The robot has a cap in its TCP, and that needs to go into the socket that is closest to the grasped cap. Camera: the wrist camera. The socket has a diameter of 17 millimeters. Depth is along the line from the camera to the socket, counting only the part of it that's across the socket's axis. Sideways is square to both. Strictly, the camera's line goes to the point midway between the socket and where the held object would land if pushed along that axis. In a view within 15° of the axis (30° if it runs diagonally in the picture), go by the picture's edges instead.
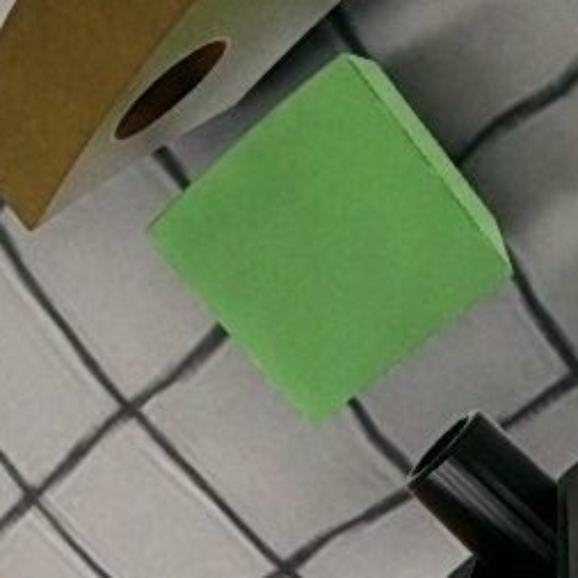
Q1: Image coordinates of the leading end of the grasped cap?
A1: (439, 446)

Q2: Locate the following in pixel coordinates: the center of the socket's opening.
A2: (170, 90)

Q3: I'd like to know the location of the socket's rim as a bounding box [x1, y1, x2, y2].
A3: [114, 40, 226, 140]

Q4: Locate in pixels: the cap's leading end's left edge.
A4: (402, 485)

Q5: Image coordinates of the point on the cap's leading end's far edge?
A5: (436, 440)

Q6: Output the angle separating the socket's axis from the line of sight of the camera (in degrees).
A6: 77

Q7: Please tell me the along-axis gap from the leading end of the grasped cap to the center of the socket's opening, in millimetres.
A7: 54

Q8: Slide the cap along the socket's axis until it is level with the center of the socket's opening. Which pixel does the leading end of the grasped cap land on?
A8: (139, 105)

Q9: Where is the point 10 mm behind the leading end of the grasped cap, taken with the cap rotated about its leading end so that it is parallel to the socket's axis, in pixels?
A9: (490, 497)

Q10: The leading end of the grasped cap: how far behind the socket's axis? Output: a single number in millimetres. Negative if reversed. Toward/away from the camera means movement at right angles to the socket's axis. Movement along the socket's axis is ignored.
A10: -5

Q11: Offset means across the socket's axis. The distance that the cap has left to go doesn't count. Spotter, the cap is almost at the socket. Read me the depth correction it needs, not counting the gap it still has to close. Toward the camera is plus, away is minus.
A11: -5 mm

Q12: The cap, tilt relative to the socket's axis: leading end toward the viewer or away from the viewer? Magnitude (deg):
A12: 14 degrees away
